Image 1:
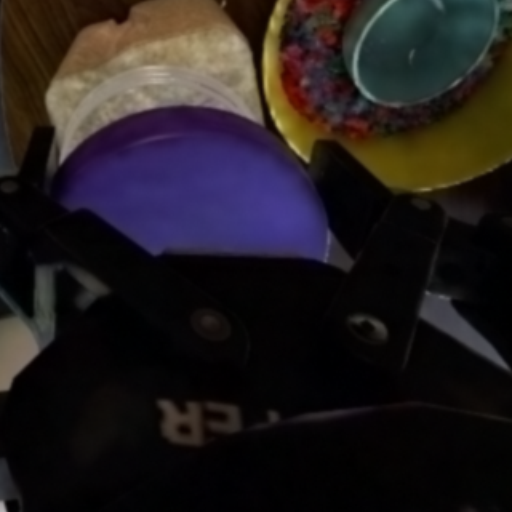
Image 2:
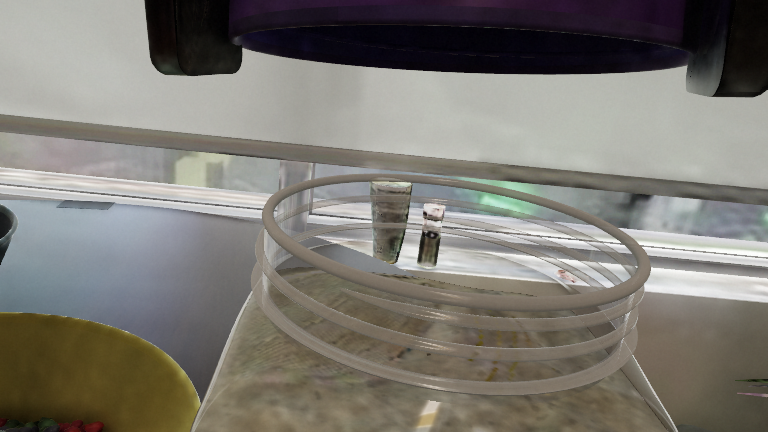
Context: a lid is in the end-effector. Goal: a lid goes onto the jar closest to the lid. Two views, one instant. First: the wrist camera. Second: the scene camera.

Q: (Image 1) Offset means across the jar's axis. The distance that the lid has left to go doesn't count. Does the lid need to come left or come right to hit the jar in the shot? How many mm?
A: Left, 4 mm

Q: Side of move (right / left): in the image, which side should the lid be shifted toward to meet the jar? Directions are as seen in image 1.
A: Left

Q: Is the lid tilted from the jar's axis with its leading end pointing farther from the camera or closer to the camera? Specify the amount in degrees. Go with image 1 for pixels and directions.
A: Closer, 5°

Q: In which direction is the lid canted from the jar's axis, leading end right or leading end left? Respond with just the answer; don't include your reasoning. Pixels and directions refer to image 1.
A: Left

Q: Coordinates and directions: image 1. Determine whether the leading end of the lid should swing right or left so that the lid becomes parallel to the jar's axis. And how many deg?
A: Right, 3°
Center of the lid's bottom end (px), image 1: (176, 228)
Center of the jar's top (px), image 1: (162, 179)
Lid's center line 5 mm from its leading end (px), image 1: (178, 238)
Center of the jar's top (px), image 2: (449, 216)
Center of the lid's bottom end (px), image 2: (453, 58)
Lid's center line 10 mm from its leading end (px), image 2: (457, 9)
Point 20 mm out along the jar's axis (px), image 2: (461, 132)
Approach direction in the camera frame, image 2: [-0.10, 0.95, 0.28]
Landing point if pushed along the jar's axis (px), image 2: (433, 216)
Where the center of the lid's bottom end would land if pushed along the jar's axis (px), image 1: (171, 176)

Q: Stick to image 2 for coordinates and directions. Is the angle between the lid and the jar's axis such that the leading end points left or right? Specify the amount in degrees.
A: Right, 4°
